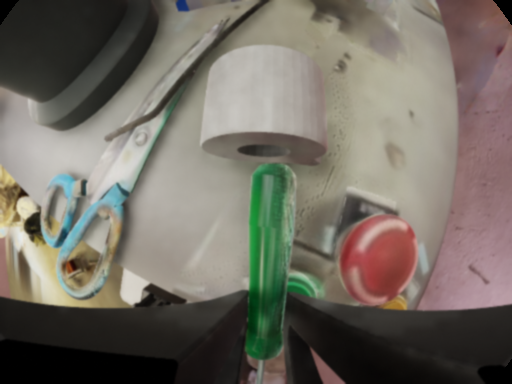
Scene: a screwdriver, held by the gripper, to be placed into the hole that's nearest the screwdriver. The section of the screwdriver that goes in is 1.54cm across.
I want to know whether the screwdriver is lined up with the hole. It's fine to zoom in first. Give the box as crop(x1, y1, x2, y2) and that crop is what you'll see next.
crop(150, 80, 410, 340)
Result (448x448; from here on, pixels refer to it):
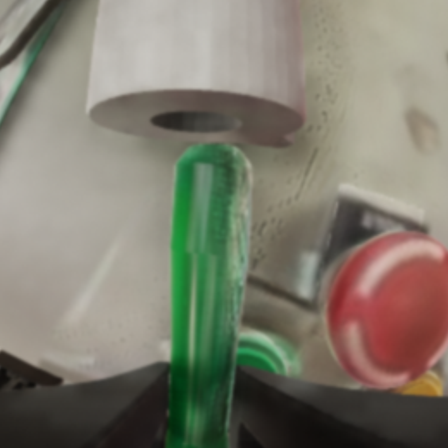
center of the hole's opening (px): [196, 123]
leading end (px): [214, 145]
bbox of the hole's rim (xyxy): [150, 111, 241, 132]
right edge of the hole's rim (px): [242, 124]
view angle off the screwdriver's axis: 80°
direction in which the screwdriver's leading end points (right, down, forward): [0.05, -1.00, 0.03]
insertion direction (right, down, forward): [0.04, -1.00, 0.04]
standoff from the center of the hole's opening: 4.6 mm
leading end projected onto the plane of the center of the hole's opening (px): [215, 122]
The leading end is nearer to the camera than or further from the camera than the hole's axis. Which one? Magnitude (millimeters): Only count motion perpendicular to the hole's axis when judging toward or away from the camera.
nearer, 1.0 mm
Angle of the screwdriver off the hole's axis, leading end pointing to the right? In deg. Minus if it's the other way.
0
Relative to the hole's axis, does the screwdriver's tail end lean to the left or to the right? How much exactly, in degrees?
0°
